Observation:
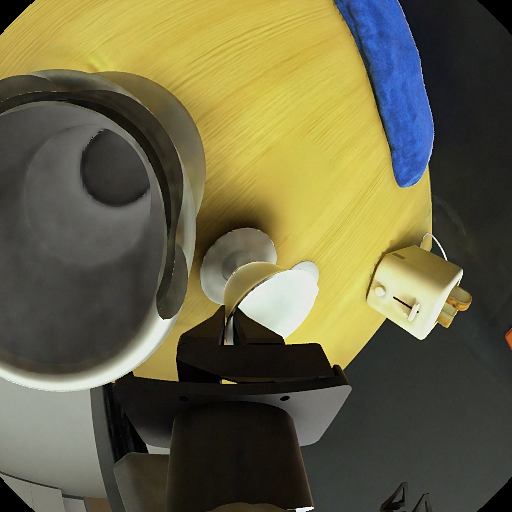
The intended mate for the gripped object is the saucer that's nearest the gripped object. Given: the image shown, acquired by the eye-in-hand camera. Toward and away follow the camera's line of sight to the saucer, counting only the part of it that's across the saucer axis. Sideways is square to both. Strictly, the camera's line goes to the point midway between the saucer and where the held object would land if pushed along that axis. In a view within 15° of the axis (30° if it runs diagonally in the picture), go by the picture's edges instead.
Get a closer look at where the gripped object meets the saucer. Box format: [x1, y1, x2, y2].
[140, 170, 330, 360]
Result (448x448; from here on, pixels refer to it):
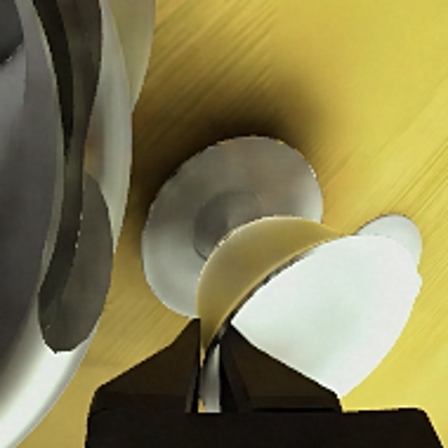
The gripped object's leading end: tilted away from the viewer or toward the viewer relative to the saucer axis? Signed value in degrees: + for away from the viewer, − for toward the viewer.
-5
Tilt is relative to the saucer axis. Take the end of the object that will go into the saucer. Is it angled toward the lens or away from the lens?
Toward the lens
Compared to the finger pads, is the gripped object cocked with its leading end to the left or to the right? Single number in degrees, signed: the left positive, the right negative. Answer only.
25
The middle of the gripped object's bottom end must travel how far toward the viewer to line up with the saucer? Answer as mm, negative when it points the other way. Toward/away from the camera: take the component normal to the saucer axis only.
-9.9
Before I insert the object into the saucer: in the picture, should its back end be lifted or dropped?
Lifted
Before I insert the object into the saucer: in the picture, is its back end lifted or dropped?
Dropped
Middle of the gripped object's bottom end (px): [246, 259]
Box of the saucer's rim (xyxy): [149, 144, 317, 314]
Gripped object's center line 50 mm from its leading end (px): [315, 340]
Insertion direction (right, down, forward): [-0.50, -0.39, 0.77]
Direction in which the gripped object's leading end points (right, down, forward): [-0.50, -0.48, 0.72]
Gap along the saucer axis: 26.6 mm
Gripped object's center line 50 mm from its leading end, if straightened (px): [316, 329]
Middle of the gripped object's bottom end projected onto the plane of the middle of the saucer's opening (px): [218, 231]
